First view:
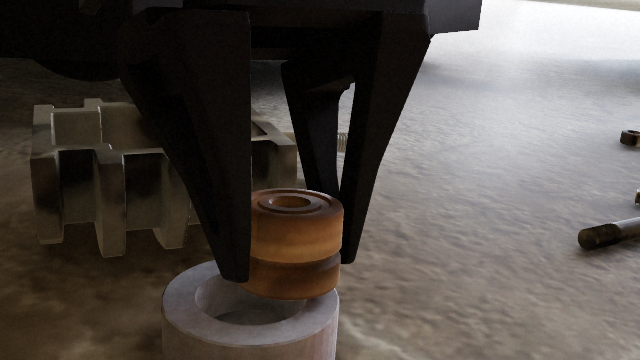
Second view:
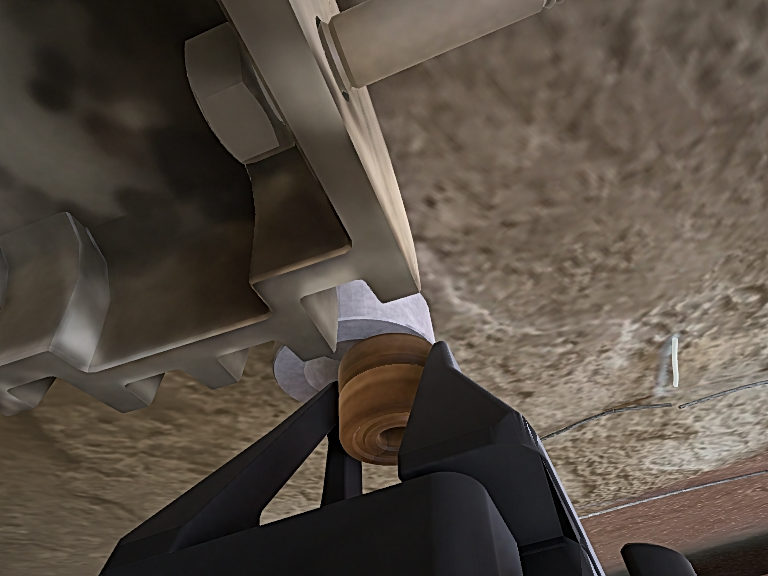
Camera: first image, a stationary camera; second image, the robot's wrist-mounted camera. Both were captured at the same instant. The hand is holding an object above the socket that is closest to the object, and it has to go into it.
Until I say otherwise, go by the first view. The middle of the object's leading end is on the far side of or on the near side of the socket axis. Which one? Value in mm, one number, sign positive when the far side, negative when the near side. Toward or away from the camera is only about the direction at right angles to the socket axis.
5.5
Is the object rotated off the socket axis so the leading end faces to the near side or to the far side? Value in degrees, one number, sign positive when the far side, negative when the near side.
-5
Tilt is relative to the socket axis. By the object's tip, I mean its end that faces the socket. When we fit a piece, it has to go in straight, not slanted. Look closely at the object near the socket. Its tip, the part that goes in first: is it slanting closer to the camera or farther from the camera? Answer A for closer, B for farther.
A
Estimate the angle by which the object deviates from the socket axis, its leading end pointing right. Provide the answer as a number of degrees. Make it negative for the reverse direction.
0
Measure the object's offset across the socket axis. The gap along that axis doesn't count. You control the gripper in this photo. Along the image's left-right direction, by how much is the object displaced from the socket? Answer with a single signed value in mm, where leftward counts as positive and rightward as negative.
-11.0 mm
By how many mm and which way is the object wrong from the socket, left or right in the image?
11.0 mm right
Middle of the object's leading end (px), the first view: (287, 279)
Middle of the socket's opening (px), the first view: (251, 294)
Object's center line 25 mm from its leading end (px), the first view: (290, 205)
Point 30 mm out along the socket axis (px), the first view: (254, 206)
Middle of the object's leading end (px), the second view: (390, 365)
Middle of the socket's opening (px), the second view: (356, 370)
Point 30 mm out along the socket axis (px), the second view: (361, 458)
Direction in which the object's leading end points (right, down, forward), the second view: [-0.08, -0.67, 0.74]
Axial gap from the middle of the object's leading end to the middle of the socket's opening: 2.7 mm
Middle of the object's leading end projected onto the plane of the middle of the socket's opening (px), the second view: (389, 358)
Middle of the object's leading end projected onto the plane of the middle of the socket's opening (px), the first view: (286, 287)
